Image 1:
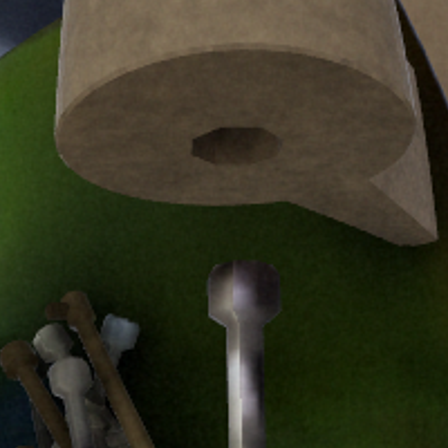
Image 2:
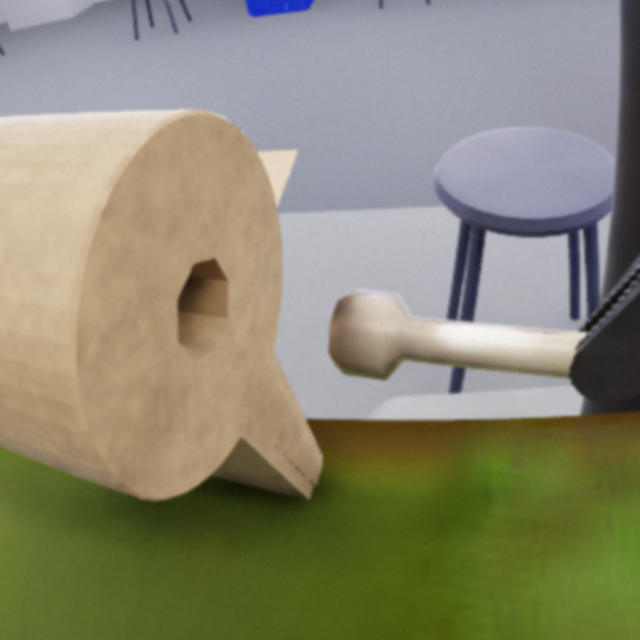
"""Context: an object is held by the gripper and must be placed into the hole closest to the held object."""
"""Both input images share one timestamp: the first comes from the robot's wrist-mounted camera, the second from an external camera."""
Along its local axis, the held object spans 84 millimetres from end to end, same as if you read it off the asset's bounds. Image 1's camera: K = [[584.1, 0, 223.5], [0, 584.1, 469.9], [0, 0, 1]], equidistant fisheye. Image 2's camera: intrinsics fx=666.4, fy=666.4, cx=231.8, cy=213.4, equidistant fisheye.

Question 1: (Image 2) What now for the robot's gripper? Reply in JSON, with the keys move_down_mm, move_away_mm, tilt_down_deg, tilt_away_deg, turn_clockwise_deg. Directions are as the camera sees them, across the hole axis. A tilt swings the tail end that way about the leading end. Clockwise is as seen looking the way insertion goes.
{"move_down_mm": -0.2, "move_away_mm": -0.1, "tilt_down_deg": 0, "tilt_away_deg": 1, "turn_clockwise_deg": 0}
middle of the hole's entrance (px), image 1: (236, 147)
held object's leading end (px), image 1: (242, 268)
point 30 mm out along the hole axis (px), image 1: (245, 331)
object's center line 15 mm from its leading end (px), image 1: (245, 366)
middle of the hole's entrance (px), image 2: (204, 309)
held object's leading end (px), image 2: (340, 330)
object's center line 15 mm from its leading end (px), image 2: (455, 343)
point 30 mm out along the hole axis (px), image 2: (414, 337)
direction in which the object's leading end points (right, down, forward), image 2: [-0.87, -0.05, 0.48]
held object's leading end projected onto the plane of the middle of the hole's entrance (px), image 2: (204, 311)
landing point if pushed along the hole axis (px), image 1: (236, 147)

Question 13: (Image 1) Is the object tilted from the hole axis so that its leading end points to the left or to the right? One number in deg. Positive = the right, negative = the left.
+1

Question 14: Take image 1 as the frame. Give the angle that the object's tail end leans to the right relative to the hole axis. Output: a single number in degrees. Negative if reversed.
-1
